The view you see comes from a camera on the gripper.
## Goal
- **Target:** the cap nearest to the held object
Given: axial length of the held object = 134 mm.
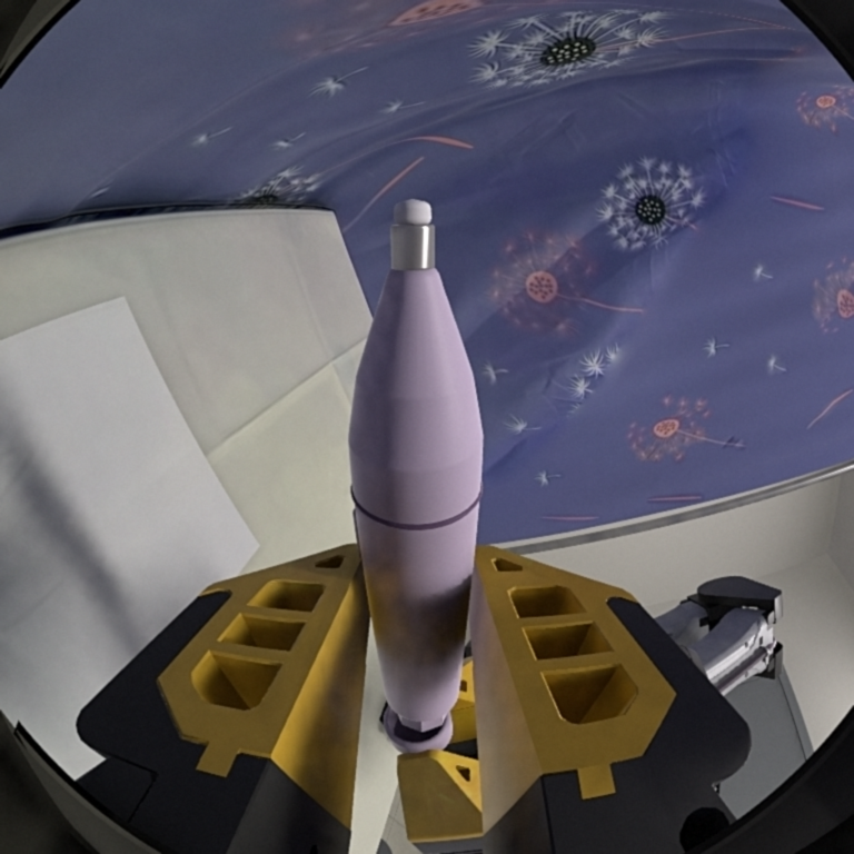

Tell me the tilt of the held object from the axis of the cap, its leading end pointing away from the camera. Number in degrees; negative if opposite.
2.9

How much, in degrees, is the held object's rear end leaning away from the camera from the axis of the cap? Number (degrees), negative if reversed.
-2.9

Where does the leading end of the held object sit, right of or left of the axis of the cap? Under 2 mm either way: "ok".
right

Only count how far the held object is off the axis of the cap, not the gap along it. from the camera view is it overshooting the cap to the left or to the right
to the right

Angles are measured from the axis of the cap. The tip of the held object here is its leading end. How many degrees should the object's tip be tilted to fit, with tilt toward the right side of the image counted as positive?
5.3°

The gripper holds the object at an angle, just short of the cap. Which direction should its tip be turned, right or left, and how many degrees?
Right, 5.3 degrees

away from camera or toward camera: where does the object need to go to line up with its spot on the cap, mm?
toward camera, 1.8 mm

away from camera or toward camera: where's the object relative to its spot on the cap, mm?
away from camera, 1.8 mm

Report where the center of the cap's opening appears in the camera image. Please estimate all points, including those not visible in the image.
(416, 717)

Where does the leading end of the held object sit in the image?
(422, 708)

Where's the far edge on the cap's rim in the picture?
(409, 694)

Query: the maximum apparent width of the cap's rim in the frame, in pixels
58 px

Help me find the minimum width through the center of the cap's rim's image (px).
49 px

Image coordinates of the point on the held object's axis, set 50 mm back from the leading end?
(419, 622)

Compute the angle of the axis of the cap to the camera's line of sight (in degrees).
25.0 degrees

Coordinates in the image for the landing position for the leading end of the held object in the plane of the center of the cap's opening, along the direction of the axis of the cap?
(423, 710)

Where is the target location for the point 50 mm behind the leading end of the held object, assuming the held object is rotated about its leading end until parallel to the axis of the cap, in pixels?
(397, 618)
